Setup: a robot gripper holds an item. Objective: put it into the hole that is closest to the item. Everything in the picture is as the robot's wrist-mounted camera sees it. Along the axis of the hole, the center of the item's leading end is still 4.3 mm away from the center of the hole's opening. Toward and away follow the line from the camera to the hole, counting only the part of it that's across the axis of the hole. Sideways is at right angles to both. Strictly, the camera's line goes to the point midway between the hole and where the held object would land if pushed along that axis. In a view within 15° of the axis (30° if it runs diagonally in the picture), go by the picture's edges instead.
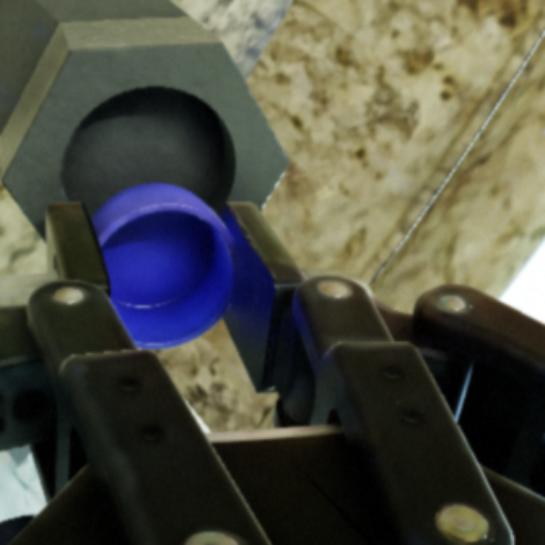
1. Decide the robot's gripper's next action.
Swing the item's back end 3 degrees to the far side, pivoting on its leading end. Move the item 6 mm right and 13 mm to the near side. Then slide it straight in.
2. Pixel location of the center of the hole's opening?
(149, 172)
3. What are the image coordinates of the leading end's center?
(148, 247)
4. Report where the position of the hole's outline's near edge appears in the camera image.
(115, 93)
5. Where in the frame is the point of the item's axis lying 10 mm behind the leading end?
(157, 266)
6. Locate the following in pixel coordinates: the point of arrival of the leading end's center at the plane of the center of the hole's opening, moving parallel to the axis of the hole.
(145, 238)
